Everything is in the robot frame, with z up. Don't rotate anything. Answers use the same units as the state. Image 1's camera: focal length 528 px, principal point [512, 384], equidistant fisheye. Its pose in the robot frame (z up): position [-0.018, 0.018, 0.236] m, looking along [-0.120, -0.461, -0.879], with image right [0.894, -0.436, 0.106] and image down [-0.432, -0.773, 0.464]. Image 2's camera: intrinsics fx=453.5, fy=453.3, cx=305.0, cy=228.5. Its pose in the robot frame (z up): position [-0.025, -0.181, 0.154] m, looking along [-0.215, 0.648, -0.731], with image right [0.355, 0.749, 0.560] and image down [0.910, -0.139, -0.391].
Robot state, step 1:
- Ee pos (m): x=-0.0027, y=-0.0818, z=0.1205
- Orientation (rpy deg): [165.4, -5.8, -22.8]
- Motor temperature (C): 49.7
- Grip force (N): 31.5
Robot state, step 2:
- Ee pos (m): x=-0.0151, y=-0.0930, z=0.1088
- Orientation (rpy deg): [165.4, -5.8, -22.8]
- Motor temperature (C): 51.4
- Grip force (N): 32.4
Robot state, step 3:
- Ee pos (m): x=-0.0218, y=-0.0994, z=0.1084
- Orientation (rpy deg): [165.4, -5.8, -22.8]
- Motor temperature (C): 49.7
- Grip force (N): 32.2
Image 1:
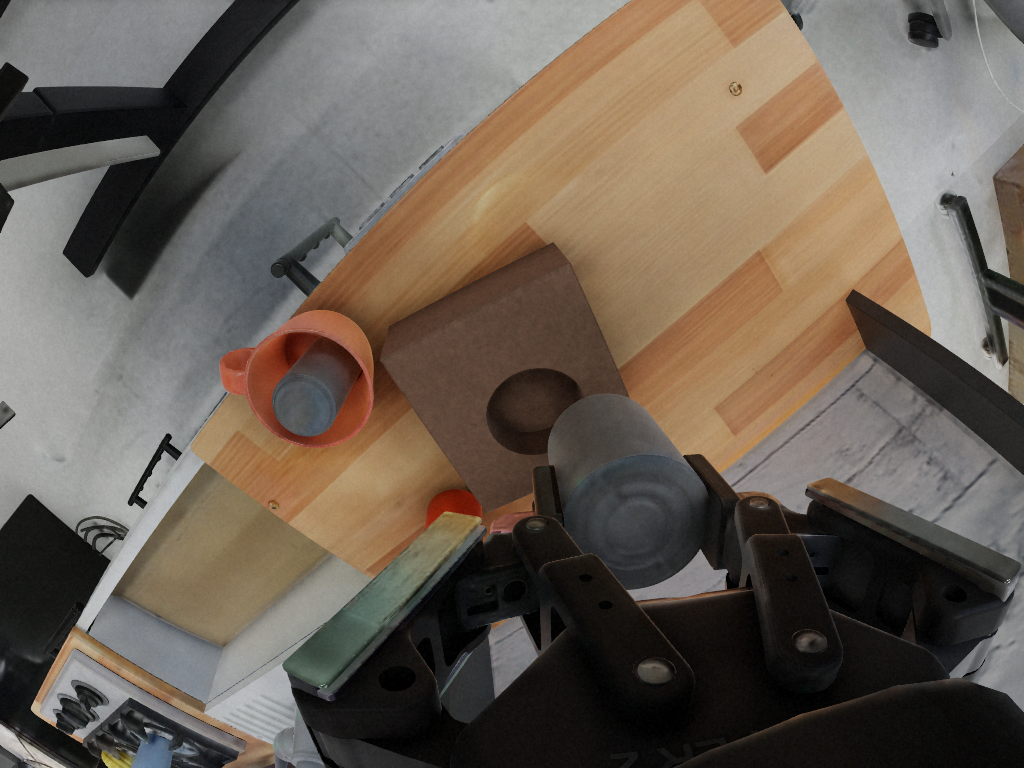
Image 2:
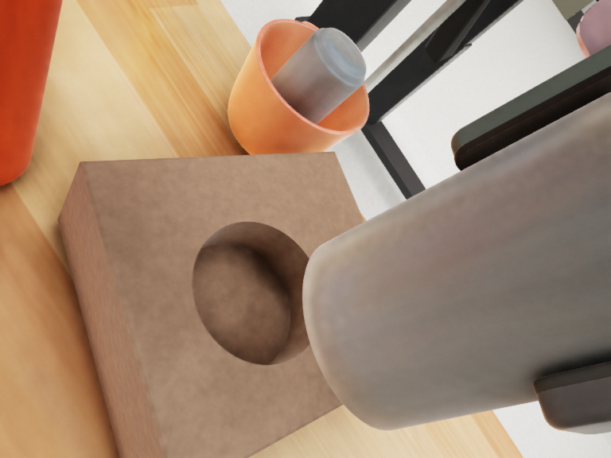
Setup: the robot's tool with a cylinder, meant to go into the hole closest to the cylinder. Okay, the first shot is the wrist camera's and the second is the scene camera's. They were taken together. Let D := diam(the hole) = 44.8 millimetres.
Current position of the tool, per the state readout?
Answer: x=-0.0218, y=-0.0994, z=0.1084
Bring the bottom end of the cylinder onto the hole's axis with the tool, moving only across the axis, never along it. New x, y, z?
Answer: x=-0.0427, y=-0.0964, z=0.1084
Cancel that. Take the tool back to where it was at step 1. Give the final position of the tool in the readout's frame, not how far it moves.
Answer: x=-0.0027, y=-0.0818, z=0.1205
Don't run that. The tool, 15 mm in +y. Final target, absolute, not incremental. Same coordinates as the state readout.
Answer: x=-0.0218, y=-0.0844, z=0.1084
